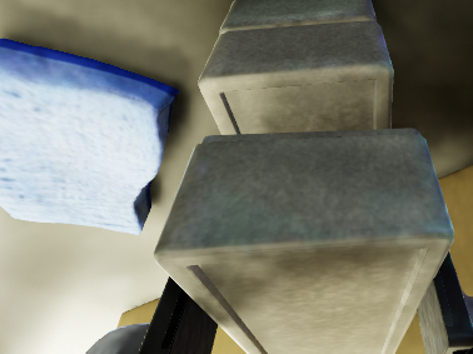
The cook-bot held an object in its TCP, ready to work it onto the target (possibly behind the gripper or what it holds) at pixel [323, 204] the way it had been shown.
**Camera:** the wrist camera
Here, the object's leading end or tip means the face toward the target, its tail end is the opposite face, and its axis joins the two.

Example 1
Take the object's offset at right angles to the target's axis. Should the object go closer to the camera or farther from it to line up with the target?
Closer
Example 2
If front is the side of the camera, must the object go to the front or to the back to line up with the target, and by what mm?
To the front, 3.8 mm.
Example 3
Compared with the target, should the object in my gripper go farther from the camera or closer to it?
It should go closer to the camera.
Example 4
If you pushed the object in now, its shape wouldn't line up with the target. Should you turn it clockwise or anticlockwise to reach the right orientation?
Turn it anticlockwise.
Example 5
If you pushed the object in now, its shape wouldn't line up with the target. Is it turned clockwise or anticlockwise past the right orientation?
It's turned clockwise past it.
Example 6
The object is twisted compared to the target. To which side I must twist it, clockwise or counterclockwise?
Counterclockwise
